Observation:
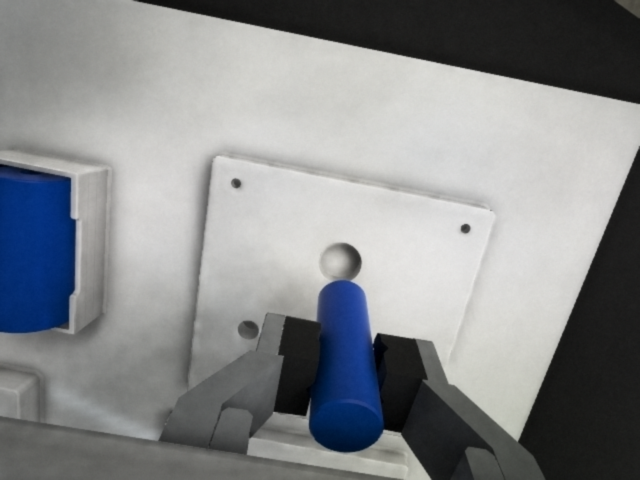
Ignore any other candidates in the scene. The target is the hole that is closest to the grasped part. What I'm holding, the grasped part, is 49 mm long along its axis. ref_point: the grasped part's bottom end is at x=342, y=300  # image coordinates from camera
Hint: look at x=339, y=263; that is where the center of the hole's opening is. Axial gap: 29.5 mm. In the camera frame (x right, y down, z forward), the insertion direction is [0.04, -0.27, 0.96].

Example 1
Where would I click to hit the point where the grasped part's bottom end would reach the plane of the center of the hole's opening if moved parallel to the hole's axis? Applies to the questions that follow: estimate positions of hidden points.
x=340, y=269

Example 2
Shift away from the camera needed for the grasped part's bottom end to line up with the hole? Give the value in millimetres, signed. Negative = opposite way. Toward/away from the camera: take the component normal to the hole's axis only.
-2.8

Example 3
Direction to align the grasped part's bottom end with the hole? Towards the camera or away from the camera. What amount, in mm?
towards, 2.8 mm

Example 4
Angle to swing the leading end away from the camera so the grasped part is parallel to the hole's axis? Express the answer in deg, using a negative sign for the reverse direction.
9

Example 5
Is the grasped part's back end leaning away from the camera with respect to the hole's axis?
yes

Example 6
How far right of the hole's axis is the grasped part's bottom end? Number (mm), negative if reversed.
0.1

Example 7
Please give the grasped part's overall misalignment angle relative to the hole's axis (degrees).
9 degrees
